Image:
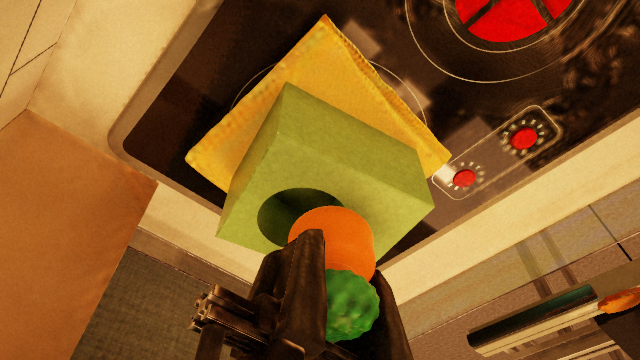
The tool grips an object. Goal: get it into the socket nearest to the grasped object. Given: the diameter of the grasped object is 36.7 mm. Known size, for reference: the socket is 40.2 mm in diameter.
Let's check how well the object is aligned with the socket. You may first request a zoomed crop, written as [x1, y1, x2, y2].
[180, 90, 450, 360]
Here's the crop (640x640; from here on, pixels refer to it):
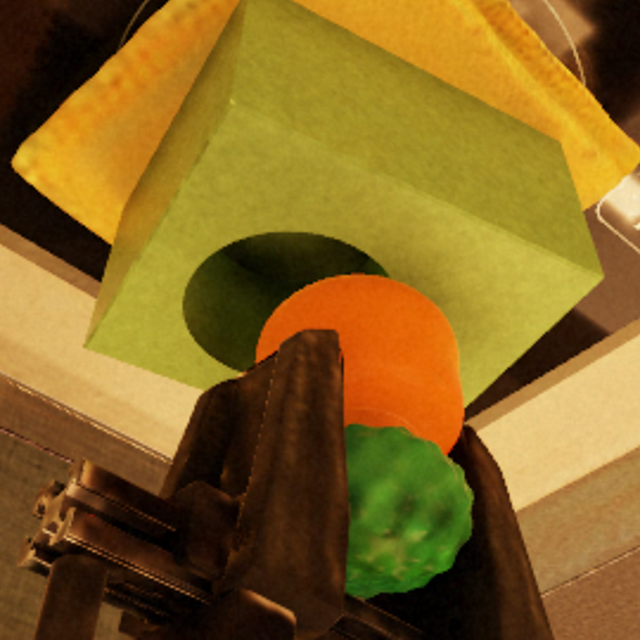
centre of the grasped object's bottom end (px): (356, 336)
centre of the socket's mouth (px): (291, 313)
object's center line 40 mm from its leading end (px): (361, 527)
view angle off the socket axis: 46°
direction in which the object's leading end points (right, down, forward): [0.00, -0.63, 0.78]
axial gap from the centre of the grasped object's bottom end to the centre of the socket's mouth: 1 mm
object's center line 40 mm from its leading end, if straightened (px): (360, 529)
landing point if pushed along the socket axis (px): (356, 332)
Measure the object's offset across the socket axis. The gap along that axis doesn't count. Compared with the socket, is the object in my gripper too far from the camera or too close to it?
It's too far from the camera.
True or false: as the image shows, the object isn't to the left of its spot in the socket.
True
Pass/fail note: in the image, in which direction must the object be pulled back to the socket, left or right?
Left
